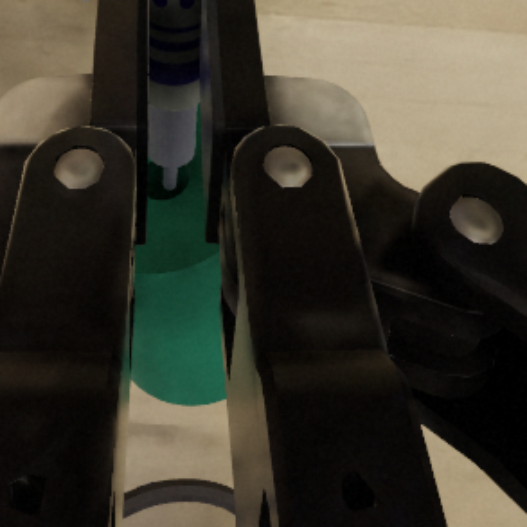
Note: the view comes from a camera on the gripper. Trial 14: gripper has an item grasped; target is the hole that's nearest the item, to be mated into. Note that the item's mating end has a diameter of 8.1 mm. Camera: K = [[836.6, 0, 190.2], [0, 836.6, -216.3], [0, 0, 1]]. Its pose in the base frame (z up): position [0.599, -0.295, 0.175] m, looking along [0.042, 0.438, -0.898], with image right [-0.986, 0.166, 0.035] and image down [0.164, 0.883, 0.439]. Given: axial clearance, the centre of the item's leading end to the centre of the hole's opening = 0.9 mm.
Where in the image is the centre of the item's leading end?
(169, 188)

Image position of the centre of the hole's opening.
(165, 177)

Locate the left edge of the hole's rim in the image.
(140, 185)

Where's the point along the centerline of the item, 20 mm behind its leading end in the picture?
(172, 91)

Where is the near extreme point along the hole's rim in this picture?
(170, 199)

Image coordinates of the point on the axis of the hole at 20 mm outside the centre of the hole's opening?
(143, 94)

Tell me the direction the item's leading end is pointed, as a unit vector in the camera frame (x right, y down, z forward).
[-0.03, 0.94, 0.33]

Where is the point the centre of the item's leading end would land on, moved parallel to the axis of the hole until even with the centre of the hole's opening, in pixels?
(170, 191)

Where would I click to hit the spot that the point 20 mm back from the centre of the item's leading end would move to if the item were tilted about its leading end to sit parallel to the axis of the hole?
(147, 104)

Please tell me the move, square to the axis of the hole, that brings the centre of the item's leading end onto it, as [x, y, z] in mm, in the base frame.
[0.9, 0.0, -3.0]

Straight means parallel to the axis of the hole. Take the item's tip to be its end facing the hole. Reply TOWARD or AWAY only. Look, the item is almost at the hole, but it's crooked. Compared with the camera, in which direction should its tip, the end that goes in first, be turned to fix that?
AWAY

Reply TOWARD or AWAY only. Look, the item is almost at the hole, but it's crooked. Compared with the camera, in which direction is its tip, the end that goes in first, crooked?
TOWARD

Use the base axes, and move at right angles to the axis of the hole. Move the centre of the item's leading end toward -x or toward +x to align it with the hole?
+x

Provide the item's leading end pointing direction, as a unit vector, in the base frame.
[0.20, 0.97, 0.12]

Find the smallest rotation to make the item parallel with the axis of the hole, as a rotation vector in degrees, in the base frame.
[-7, 0, 12]

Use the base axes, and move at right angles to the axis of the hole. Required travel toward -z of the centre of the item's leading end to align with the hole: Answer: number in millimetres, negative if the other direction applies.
3.0

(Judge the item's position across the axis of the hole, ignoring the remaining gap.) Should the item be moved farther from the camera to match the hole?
Yes

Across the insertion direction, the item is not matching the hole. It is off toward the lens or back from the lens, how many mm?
Toward the lens, 3.1 mm.

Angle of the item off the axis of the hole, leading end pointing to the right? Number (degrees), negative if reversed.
-13

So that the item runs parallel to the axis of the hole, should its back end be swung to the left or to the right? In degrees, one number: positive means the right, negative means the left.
-13

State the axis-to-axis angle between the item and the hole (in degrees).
14
